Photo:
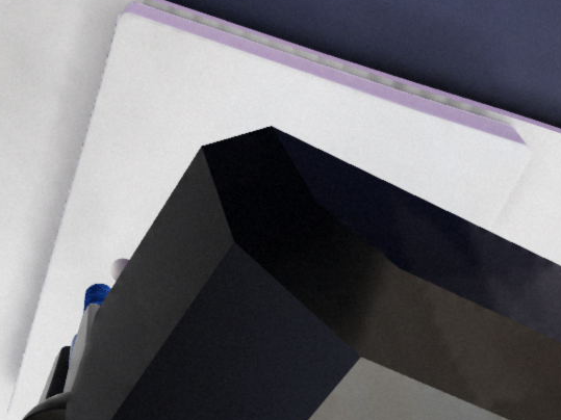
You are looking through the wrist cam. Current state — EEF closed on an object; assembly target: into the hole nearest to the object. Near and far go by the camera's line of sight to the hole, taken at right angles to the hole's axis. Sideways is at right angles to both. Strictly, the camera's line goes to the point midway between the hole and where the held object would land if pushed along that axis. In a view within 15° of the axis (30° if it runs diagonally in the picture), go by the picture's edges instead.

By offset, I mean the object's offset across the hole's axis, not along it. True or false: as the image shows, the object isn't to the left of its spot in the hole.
False
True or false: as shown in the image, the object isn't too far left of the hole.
False
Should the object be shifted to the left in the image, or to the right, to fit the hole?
It should be shifted to the right.
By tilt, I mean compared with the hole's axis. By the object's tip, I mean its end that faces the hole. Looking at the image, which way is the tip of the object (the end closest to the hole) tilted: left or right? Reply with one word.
left
